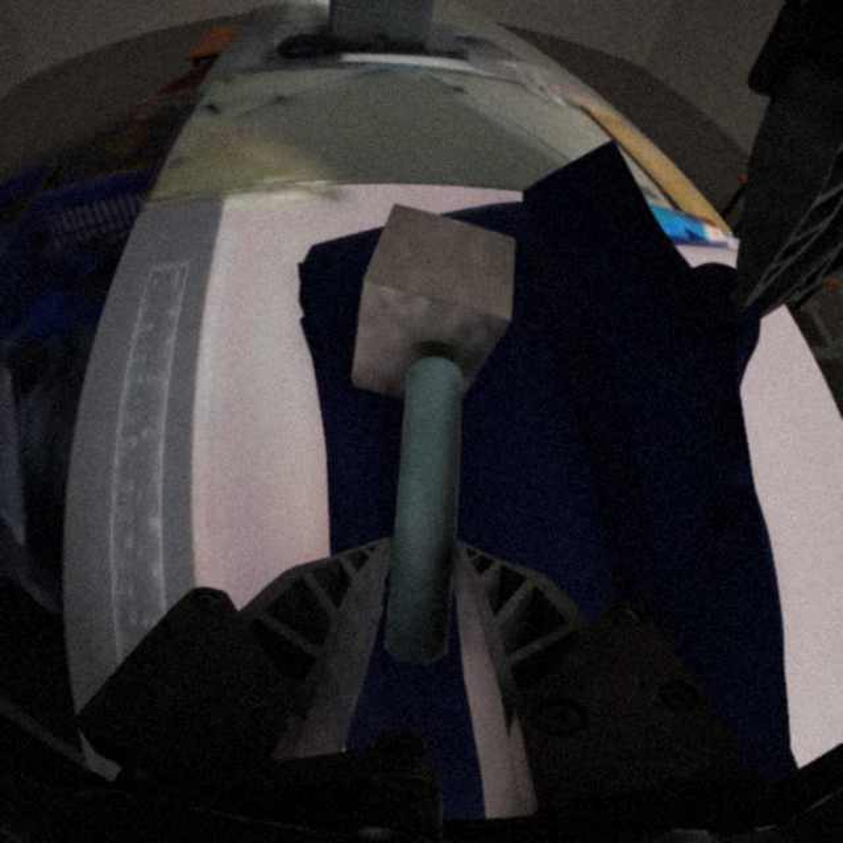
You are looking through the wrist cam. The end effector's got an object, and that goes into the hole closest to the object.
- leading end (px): (435, 364)
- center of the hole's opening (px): (436, 357)
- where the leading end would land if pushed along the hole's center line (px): (435, 361)
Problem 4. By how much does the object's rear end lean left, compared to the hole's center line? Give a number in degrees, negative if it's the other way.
-7
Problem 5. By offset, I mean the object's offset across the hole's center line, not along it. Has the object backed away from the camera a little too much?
Yes
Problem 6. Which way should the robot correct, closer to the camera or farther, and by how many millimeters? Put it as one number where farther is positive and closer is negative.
-2.2 mm
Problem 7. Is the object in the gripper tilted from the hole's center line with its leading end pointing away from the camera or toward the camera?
toward
